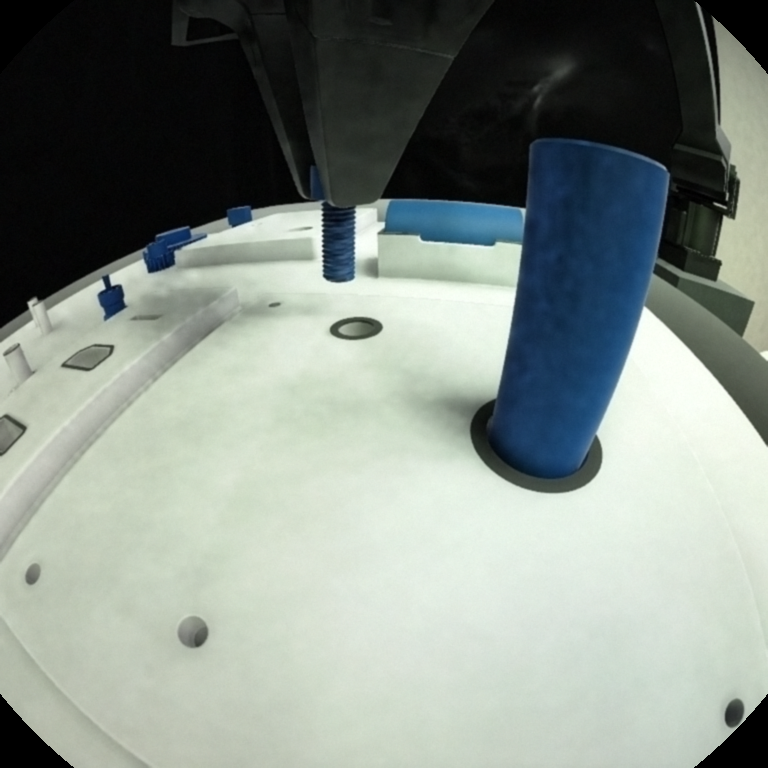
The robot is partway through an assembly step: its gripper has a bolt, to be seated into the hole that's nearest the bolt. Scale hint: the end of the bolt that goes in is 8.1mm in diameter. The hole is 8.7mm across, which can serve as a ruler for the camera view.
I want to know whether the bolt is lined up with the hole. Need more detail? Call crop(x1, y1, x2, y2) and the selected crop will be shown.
crop(250, 200, 470, 420)
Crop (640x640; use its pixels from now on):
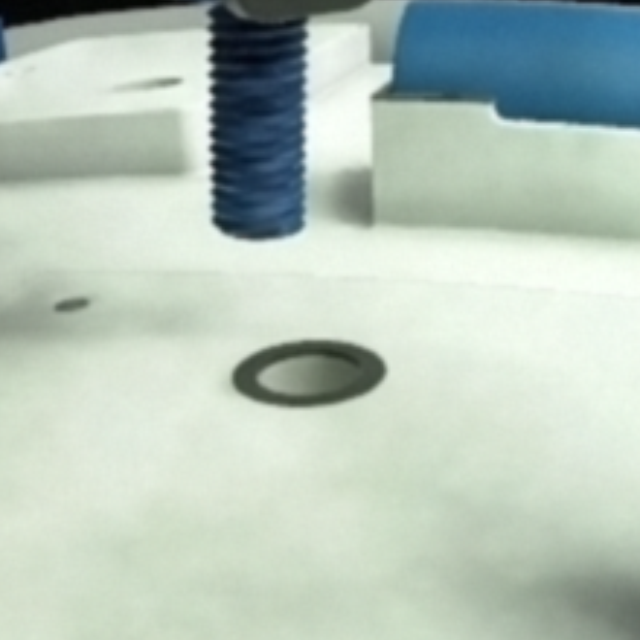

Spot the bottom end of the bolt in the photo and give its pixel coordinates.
(258, 224)

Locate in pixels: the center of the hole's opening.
(309, 371)

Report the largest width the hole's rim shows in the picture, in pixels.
107 px

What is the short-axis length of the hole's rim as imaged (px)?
45 px

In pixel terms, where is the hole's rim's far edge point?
(306, 349)

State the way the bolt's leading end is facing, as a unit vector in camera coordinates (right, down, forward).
[-0.05, 0.78, 0.63]

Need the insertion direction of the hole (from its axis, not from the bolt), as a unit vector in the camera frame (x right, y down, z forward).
[0.02, 0.82, 0.57]

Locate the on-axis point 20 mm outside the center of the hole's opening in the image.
(295, 132)

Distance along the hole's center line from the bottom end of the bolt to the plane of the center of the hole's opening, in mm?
10 mm

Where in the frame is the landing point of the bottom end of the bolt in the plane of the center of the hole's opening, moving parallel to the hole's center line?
(266, 330)

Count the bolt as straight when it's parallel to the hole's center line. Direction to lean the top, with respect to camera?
Away from the camera.

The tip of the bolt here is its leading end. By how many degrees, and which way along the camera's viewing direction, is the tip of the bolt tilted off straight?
5° away from the camera

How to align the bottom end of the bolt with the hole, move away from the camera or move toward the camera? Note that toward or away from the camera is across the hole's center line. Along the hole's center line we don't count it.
Toward

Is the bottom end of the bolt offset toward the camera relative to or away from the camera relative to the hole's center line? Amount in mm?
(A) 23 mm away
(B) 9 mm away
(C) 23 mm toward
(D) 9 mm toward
B
